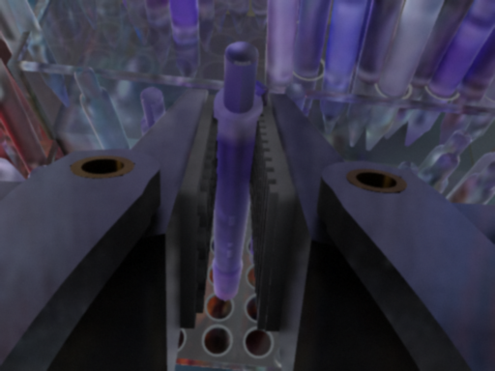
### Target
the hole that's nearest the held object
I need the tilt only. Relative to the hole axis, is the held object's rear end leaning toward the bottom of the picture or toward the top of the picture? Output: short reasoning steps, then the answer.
Bottom at (225, 299)
50 mm back along its center line: (227, 258)
If it were straight, that would be at (227, 263)
The difference has a component of 5.0 px toward the top of the picture
At about 2.67 px/mm, that's 5.0 / 2.67 = 1.9 mm
Its rear end leans asin(1.9 / 50) = 2° that way, so its bottom points toward the bottom of the picture
Answer: up
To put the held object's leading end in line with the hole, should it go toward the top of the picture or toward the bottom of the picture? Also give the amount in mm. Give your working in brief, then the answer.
Bottom at (225, 299), hole at (219, 306)
Gap along the axis ≈ 3.1 mm
Pushed straight in, it lands at (225, 301)
Its miss has a component of 4.9 px toward the top of the picture
Scale that way ≈ 2.18 px/mm
Offset = 4.9 / 2.18 = 2.2 mm
Answer: 2.2 mm down
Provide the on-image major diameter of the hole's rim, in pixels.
26
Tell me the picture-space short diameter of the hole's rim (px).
25
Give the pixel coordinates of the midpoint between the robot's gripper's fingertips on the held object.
(235, 143)
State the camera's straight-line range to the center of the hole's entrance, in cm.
21.1 cm
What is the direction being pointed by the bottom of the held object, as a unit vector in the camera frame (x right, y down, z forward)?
[-0.06, 0.52, 0.85]
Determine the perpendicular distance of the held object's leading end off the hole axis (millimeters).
3.4
